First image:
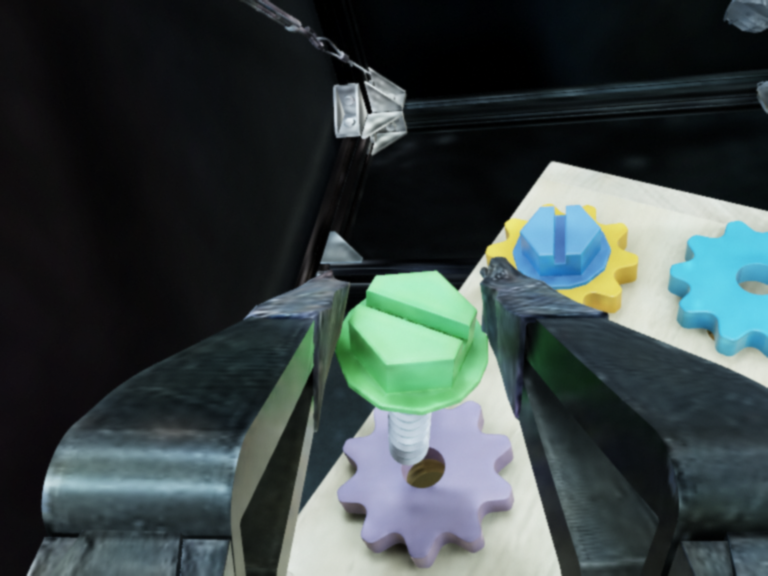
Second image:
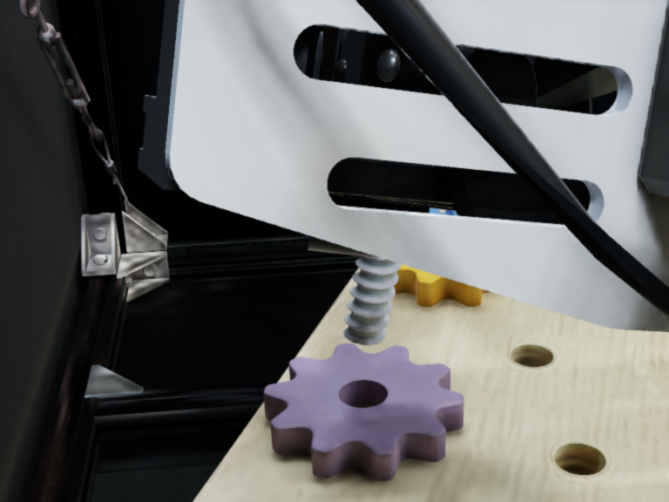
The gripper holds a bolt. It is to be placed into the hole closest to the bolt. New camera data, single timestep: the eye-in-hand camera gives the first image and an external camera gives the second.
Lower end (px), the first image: [408, 448]
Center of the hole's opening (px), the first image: [423, 466]
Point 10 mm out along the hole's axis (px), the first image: [416, 451]
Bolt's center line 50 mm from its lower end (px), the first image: [412, 343]
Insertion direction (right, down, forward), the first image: [0.22, 0.64, 0.74]
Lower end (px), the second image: [363, 337]
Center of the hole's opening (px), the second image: [363, 393]
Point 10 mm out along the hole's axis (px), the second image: [362, 361]
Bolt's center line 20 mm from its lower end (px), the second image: [378, 268]
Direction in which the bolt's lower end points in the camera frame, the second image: [-0.17, 0.90, 0.40]
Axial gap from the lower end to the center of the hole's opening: 20 mm
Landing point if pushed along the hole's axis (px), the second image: [365, 401]
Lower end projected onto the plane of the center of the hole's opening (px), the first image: [421, 479]
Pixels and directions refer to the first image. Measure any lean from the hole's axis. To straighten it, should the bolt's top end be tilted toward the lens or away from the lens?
Away from the lens, 5 degrees.
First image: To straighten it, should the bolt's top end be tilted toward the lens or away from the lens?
Away from the lens, 5 degrees.
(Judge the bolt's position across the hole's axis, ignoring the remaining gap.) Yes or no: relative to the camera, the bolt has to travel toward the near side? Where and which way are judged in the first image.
No
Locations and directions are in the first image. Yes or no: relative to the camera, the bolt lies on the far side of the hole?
No
